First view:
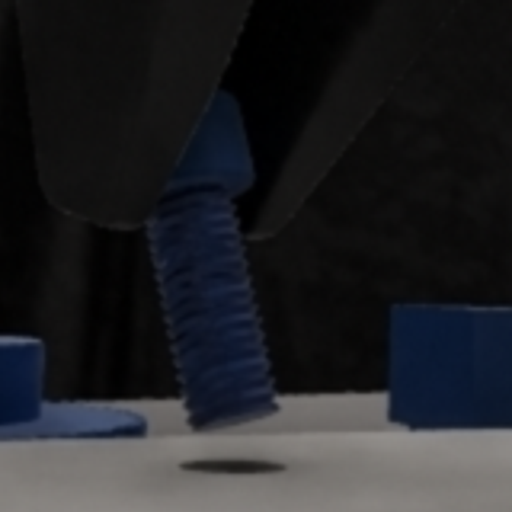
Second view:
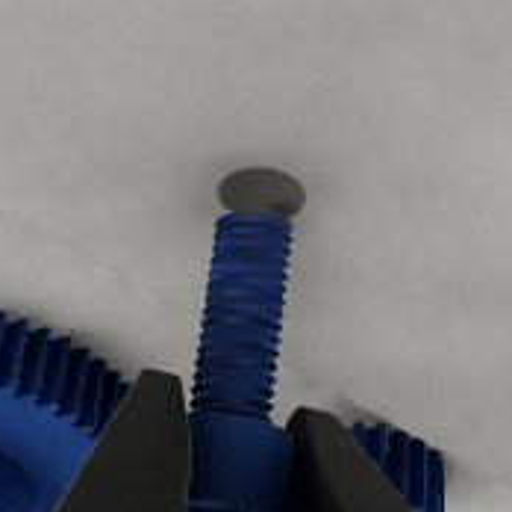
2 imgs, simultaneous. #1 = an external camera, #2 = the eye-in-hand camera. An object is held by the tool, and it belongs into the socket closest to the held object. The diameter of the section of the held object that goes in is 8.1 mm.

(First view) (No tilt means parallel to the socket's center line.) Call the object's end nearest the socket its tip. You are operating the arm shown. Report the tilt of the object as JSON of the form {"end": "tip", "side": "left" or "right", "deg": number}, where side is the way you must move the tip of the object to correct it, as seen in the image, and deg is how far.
{"end": "tip", "side": "left", "deg": 14}

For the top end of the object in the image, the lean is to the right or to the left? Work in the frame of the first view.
left

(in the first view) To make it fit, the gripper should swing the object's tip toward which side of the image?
Left

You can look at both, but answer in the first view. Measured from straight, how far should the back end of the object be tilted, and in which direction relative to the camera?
11°, toward the camera
